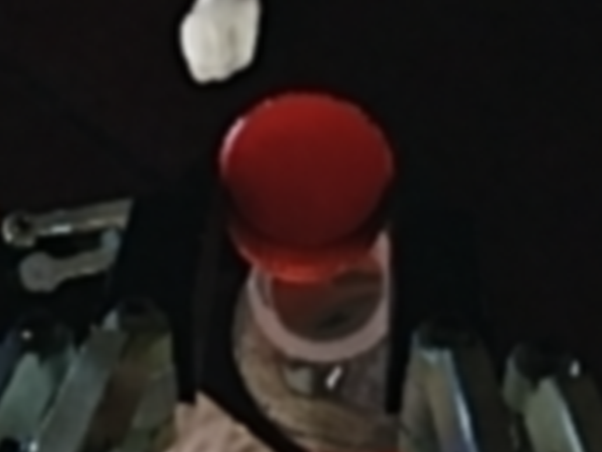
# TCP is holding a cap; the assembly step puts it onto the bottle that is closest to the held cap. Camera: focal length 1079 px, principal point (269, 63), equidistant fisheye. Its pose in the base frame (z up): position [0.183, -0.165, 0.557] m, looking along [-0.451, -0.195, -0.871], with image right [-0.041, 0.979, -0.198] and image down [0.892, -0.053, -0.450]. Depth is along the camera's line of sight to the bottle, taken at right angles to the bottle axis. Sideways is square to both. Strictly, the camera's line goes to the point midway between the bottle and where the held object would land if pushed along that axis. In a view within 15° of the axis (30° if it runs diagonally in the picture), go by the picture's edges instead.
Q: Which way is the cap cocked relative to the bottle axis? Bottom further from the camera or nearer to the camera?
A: Further

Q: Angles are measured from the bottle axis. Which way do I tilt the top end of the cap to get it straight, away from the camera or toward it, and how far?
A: Away from the camera, 5 degrees

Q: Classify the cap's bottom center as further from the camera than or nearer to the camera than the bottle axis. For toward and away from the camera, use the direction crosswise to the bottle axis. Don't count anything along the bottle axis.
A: Further

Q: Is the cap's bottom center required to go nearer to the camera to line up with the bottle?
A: Yes

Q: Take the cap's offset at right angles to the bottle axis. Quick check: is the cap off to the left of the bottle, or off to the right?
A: It's off to the right.

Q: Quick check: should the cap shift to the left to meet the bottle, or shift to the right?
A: It should shift to the left.

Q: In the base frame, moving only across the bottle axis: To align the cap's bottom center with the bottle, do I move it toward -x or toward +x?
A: +x

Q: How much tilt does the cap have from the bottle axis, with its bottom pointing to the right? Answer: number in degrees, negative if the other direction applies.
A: -9

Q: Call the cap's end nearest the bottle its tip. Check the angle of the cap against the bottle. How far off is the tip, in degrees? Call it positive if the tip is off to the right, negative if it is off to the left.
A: -9°

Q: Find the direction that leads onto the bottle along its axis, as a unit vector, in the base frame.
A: [0.00, 0.00, -1.00]

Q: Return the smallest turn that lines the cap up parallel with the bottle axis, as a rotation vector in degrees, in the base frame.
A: [11, 0, 0]
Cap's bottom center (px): (305, 202)
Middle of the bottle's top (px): (324, 283)
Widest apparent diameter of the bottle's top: 155 px
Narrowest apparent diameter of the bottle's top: 146 px
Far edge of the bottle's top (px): (291, 220)
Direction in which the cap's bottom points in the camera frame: [0.02, 0.45, 0.89]
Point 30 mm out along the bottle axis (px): (300, 241)
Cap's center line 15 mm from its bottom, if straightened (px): (290, 172)
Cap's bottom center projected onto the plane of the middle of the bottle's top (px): (329, 250)
